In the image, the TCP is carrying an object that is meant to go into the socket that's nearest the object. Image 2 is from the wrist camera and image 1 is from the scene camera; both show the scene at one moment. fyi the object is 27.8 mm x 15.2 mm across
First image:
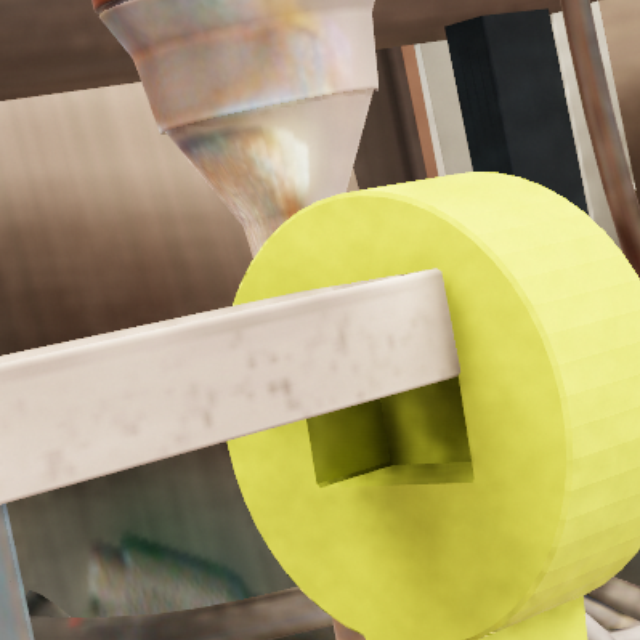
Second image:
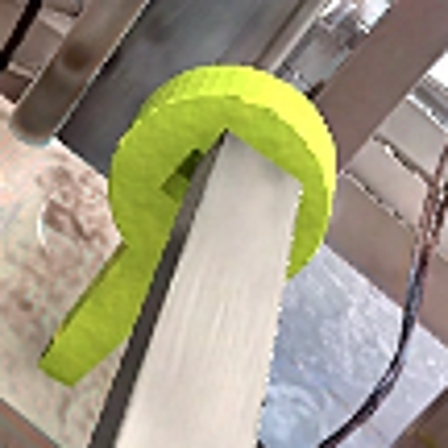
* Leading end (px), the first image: (377, 332)
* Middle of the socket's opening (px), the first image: (384, 423)
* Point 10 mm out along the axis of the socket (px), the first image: (336, 437)
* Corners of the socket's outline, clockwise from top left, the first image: (297, 367), (455, 355), (475, 482), (317, 488)
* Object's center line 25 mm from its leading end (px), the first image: (253, 363)
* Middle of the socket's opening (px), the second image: (217, 199)
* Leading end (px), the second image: (249, 174)
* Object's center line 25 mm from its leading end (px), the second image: (238, 214)
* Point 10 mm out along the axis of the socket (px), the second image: (211, 215)
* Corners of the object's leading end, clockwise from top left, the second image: (226, 127), (303, 183), (272, 219), (195, 165)
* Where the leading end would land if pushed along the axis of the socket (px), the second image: (249, 173)
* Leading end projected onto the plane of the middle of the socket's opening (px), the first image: (379, 332)
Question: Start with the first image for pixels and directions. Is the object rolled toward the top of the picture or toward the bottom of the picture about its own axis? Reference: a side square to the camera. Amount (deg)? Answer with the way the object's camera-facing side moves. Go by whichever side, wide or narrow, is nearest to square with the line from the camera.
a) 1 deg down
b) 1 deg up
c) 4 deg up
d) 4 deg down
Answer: d
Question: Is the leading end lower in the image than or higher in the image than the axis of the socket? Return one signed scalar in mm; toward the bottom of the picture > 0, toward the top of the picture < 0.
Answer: -13
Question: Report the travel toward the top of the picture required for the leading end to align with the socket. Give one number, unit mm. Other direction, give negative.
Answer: -13
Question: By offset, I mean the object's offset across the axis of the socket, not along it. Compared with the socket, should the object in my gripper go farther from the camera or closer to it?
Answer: It should go farther from the camera.
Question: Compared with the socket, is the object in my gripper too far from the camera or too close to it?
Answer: It's too close to the camera.
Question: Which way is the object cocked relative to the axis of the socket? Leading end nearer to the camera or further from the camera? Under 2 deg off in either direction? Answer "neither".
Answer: neither
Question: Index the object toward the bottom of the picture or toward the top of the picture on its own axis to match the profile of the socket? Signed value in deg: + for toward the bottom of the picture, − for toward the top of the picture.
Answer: 3
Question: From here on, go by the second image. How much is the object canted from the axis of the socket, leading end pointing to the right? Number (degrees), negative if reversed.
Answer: -1
